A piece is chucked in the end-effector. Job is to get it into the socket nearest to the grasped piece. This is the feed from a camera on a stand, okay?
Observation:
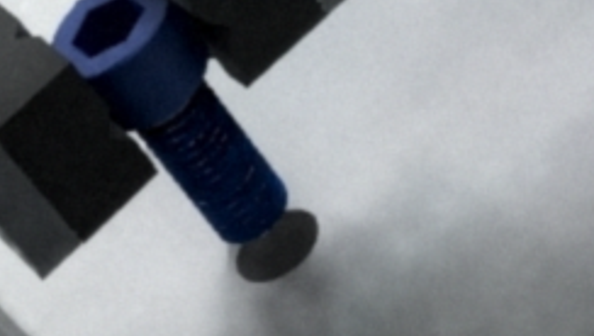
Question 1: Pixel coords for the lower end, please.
(253, 213)
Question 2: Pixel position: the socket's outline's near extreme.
(294, 267)
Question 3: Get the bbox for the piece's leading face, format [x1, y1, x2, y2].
[217, 180, 290, 246]
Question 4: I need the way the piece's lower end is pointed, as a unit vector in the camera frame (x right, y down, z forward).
[0.53, 0.60, 0.60]
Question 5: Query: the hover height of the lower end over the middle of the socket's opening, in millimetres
2 mm
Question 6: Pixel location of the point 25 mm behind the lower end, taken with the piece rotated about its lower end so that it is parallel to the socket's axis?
(118, 39)
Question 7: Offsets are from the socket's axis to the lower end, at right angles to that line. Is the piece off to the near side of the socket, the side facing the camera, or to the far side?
far
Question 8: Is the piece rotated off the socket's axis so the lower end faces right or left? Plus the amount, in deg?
0°
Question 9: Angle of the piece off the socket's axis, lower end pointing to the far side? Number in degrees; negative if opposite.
+4
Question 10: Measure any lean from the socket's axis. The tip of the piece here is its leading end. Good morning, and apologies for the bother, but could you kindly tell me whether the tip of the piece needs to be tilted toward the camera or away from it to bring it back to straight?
Toward
